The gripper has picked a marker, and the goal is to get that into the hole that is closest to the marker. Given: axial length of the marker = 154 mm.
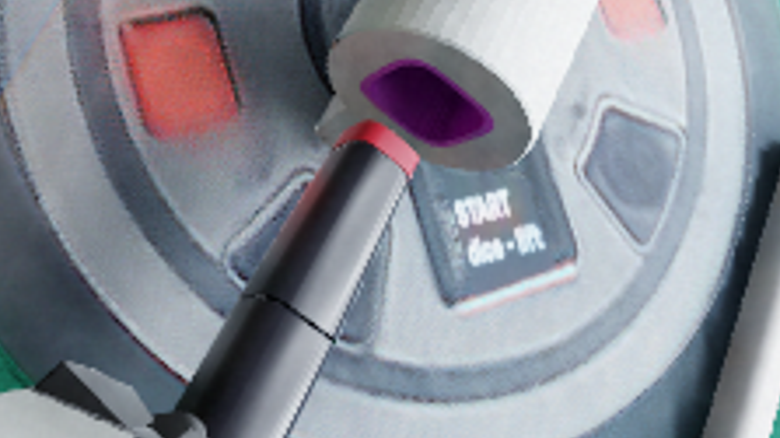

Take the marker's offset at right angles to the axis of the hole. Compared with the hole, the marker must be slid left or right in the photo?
Right
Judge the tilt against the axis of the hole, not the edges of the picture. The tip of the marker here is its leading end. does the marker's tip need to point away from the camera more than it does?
no
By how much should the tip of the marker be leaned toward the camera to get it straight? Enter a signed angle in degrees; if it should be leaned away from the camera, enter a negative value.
2°
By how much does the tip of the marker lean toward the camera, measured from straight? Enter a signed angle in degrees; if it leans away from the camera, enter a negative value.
-2°
